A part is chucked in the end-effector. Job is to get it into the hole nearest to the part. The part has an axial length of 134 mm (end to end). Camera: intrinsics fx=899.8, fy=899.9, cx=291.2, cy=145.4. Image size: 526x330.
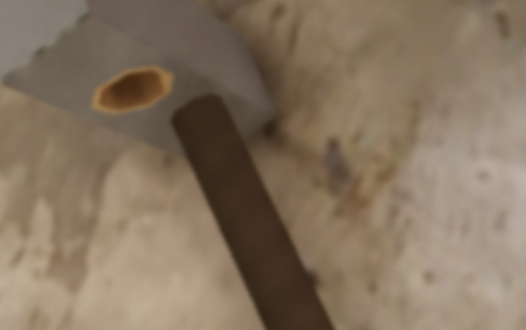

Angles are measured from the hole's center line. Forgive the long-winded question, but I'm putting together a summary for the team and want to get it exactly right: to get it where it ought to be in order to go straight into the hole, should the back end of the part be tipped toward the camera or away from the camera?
Toward
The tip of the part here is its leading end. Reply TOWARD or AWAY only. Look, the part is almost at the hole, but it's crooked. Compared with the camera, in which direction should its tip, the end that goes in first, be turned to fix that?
AWAY
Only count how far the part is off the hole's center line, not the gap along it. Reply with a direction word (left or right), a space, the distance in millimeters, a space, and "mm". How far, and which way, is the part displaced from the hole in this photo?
right 11.2 mm
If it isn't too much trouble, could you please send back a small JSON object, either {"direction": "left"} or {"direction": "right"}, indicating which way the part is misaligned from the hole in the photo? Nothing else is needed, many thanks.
{"direction": "right"}
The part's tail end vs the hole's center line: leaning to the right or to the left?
right
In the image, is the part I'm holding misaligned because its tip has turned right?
No
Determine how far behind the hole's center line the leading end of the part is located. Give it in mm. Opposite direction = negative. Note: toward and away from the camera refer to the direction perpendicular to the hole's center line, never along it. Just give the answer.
-0.2
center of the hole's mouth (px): (133, 91)
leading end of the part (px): (195, 108)
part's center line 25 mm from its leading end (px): (245, 212)
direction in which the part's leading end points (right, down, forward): [-0.43, -0.85, 0.31]
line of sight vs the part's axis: 67 degrees
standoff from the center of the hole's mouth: 9.1 mm
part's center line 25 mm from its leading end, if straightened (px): (234, 210)
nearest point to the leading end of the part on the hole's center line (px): (144, 126)
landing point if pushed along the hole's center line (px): (183, 74)
